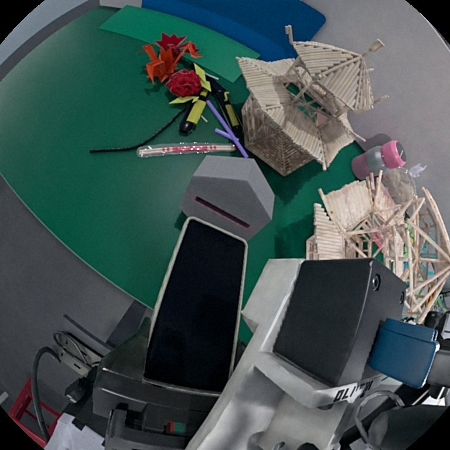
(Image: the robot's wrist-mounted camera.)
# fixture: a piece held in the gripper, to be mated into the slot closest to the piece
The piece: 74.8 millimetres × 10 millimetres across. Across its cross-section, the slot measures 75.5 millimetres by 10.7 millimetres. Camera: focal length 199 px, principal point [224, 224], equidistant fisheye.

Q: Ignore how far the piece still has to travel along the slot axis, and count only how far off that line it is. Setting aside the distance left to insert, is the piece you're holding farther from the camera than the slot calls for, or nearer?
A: Nearer

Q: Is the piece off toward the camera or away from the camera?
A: toward the camera

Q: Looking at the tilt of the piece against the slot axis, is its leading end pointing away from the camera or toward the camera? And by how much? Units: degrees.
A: 2.9° away

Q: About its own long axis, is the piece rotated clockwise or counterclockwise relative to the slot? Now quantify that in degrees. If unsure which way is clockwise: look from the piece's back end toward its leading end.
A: 0.6° clockwise

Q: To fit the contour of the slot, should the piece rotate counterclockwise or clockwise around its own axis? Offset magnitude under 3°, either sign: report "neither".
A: neither
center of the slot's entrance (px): [222, 213]
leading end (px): [218, 229]
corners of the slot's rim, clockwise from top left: [196, 195], [250, 225], [246, 229], [193, 201]
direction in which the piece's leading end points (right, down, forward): [0.15, -0.73, 0.67]
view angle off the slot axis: 47.3°
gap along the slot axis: 30 mm
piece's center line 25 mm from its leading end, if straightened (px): [211, 247]
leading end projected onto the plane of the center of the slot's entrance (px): [225, 211]
